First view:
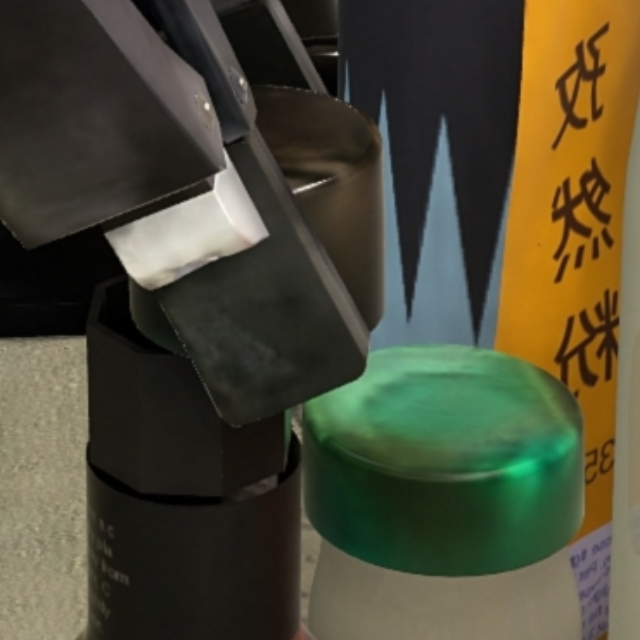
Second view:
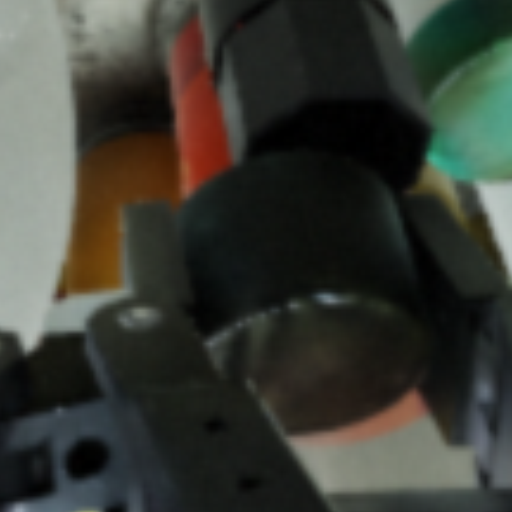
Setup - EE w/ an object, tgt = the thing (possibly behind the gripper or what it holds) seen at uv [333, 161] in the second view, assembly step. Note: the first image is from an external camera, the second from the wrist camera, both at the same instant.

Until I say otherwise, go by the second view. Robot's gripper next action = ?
Shift the object 10.0 mm right and 7.4 mm to the near side. Then push it straight on.

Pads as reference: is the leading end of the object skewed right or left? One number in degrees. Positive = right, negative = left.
-1.3

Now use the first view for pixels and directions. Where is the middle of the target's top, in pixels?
(189, 307)

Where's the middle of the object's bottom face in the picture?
(258, 306)

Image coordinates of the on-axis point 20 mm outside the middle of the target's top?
(187, 176)

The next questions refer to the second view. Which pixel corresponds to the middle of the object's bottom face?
(278, 232)

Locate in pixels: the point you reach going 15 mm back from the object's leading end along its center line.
(296, 312)

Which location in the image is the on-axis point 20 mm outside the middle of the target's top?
(362, 268)

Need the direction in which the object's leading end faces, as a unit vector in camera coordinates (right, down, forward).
[-0.03, -0.75, 0.67]

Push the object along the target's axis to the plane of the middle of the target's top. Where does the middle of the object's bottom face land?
(274, 210)

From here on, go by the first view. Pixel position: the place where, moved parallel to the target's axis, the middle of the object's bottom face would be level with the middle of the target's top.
(258, 336)

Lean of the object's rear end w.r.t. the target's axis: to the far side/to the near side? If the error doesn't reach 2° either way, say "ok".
ok
